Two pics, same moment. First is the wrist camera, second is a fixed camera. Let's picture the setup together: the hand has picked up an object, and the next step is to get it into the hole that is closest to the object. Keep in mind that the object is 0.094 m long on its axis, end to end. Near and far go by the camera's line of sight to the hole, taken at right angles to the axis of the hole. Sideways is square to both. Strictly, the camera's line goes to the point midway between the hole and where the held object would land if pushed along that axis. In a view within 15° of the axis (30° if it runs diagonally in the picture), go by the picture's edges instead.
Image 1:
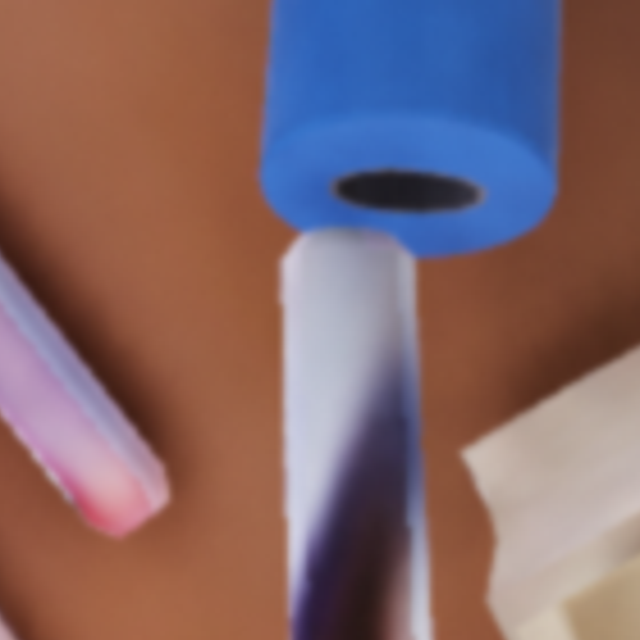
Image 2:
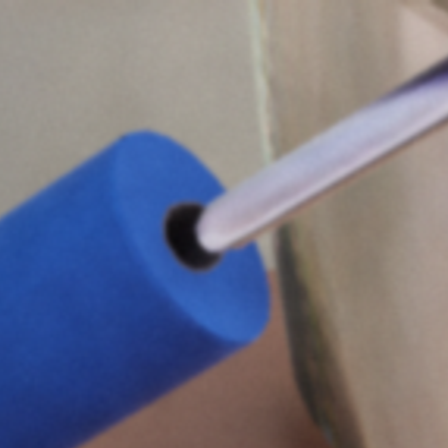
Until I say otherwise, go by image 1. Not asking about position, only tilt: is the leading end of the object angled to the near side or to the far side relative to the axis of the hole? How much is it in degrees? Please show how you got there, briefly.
If it were straight, the object would be seen about 63° from end-on
It's seen about 63° from end-on
Its back end leans 63 - 63 = 0°
=> 0°
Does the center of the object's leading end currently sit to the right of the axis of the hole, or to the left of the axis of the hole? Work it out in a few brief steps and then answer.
Leading end at [346, 236], hole at [407, 191]
Gap along the axis ≈ 3.4 mm
Pushed straight in, it lands at [349, 192]
Its miss has a component of 58.6 px left
Scale that way ≈ 14.58 px/mm
Offset = 58.6 / 14.58 = 4.0 mm
=> Left
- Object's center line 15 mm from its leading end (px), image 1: [352, 441]
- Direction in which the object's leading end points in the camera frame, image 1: [-0.02, -0.94, 0.33]
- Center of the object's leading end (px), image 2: [211, 234]
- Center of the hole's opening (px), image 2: [194, 235]
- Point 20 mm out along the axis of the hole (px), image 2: [381, 117]
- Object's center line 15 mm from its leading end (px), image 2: [358, 142]
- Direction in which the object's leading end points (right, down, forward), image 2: [-0.81, 0.44, 0.39]
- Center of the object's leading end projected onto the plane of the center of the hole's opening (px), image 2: [180, 253]
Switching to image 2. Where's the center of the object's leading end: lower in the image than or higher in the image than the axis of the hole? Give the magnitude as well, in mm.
0.6 mm lower
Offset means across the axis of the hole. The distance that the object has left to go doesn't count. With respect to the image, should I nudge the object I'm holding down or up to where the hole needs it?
up
